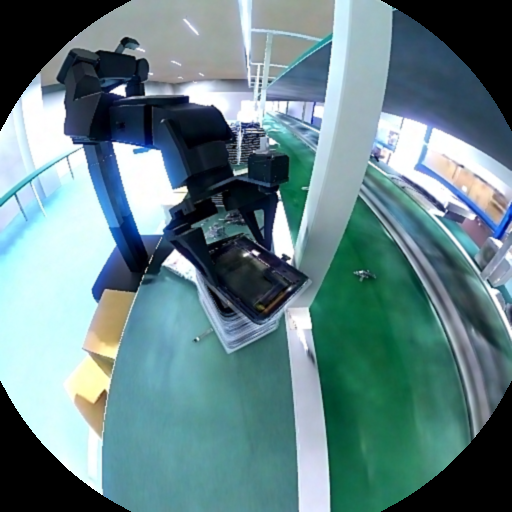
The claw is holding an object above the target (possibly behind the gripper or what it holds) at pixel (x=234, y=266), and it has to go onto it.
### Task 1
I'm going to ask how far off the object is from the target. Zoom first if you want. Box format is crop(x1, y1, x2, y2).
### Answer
crop(130, 160, 360, 390)
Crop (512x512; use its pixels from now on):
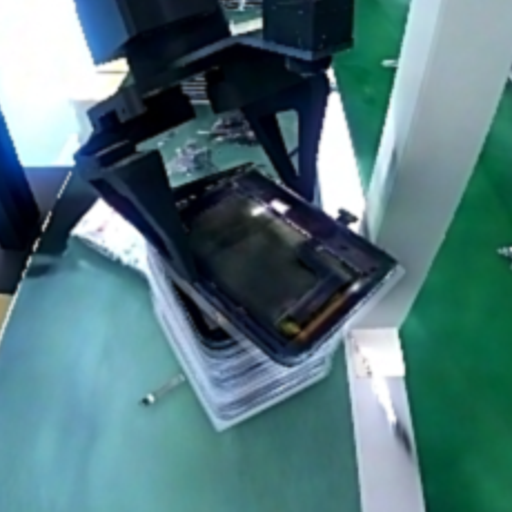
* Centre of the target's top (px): [233, 237]
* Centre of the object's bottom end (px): [266, 254]
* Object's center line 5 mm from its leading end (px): [266, 249]
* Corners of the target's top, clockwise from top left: [131, 200], [252, 160], [354, 279], [206, 349]
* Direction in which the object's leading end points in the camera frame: [-0.07, 0.72, 0.69]
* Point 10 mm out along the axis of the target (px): [233, 226]
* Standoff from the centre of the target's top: 3.5 mm
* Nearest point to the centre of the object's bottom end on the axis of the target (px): [233, 233]
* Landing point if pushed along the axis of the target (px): [266, 258]
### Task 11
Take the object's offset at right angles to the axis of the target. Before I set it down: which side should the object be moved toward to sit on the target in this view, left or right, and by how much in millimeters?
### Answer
Left, 19.5 millimeters
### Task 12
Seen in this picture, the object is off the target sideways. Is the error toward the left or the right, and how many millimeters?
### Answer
Toward the right, 19.5 mm
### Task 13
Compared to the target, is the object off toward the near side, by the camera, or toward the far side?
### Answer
Toward the near side, 16.0 mm.
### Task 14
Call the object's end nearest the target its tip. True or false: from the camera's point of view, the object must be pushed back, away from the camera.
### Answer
True
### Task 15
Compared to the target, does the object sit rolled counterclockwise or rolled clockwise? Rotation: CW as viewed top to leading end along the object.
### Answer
Counterclockwise
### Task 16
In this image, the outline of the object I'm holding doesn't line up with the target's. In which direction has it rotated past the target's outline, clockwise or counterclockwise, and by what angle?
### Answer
Counterclockwise, 15.5°.
